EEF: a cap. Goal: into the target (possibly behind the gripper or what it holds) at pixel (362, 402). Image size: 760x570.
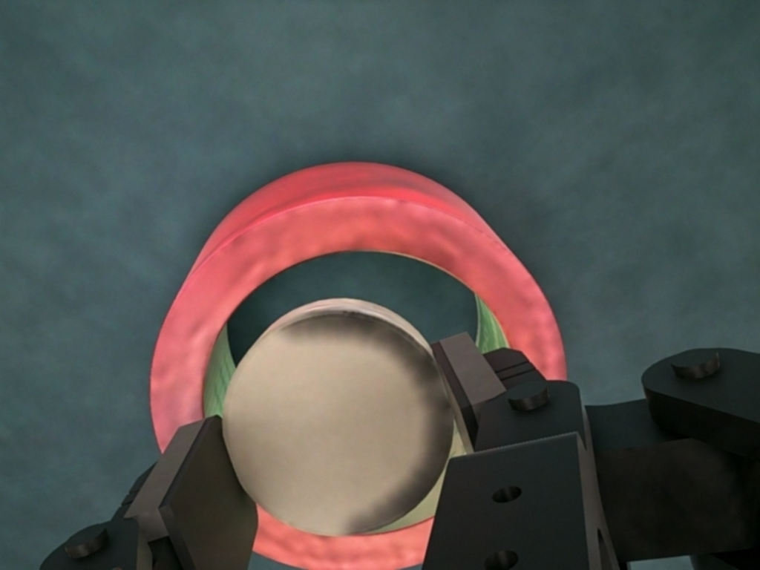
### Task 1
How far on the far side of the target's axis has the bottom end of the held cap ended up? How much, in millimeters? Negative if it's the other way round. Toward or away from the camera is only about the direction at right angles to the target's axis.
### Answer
-15

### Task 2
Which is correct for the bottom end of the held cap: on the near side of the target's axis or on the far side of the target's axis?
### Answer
Near side

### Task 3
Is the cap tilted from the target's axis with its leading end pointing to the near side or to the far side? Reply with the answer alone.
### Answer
Far side

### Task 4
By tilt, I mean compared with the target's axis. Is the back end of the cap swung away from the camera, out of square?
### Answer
No

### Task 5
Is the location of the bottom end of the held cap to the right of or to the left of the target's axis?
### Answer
Left

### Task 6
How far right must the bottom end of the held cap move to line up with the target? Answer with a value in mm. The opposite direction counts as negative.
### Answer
+4

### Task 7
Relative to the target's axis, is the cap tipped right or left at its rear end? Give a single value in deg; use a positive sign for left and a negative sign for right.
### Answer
+3

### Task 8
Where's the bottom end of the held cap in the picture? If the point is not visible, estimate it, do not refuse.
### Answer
(342, 399)

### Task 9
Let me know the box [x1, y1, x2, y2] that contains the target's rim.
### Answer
[201, 250, 517, 536]

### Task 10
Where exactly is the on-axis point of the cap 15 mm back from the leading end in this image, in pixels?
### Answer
(338, 421)

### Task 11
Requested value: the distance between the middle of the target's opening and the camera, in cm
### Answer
18.3 cm

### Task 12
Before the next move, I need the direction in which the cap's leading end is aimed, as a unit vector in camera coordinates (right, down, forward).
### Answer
[-0.01, -0.10, 0.99]

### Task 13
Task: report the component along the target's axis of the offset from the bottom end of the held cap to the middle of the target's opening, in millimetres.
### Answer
28 mm

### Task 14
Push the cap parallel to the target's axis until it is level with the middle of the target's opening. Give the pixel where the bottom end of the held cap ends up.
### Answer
(338, 344)

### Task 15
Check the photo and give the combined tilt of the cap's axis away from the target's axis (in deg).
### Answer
13 deg

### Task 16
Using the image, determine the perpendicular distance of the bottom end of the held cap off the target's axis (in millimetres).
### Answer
16 mm
